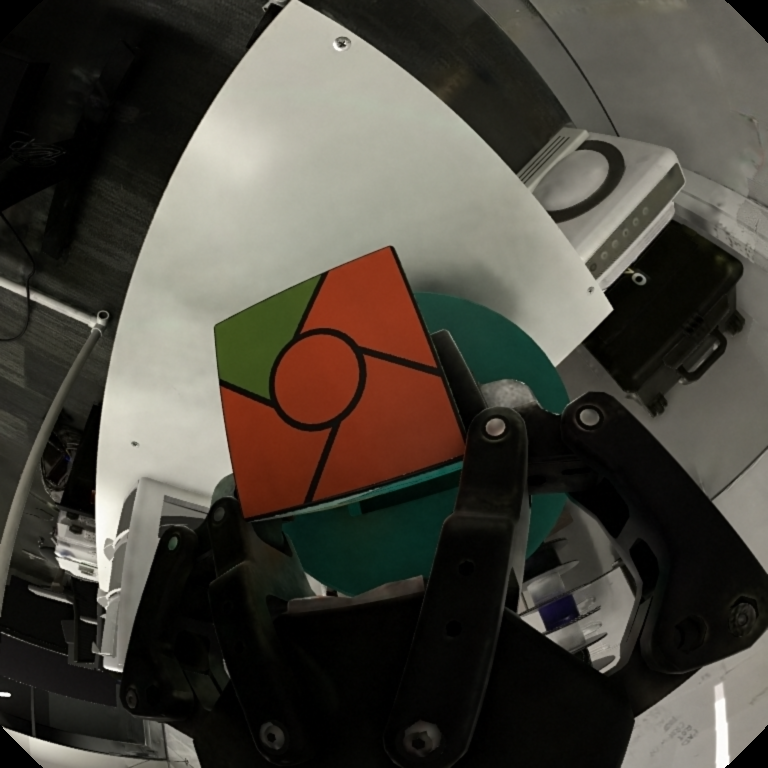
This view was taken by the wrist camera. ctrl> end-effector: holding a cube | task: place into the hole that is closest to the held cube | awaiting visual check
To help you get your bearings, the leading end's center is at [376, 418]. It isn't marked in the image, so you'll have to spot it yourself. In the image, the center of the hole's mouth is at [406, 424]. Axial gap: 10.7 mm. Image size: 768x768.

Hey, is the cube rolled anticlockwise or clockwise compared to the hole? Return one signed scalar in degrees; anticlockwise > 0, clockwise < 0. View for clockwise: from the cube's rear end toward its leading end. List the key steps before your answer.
Across its leading end, its midline runs from [310, 440] to [446, 393]
Matched to the hole, that would run from [310, 440] to [447, 393]
So it's rolled about 0°
Answer: 0
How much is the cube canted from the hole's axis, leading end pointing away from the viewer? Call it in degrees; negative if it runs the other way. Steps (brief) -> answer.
Leading end at [376, 418]
50 mm back along its center line: [327, 386]
If it were straight, that would be at [349, 347]
The difference has a component of 27.7 px toward the viewer
At about 3.23 px/mm, that's 27.7 / 3.23 = 8.6 mm
Its rear end leans asin(8.6 / 50) = 10° that way, so its leading end points away from the viewer
Answer: 10
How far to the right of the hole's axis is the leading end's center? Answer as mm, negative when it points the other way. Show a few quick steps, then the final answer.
Leading end at [376, 418], hole at [406, 424]
Gap along the axis ≈ 10.7 mm
Pushed straight in, it lands at [380, 427]
Its miss has a component of 26.5 px to the left
Scale that way ≈ 2.41 px/mm
Offset = 26.5 / 2.41 = 11.0 mm
Answer: -11.0
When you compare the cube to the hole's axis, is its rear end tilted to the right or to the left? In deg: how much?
Left, 9°
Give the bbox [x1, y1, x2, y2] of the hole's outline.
[321, 344, 503, 516]
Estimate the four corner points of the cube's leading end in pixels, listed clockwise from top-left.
[296, 377], [422, 328], [472, 465], [328, 509]
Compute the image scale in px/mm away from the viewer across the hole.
2.3
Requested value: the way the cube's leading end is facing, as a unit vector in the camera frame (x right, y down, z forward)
[0.23, 0.26, 0.94]
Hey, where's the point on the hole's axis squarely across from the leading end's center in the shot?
[404, 414]
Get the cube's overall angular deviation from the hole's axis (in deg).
14°
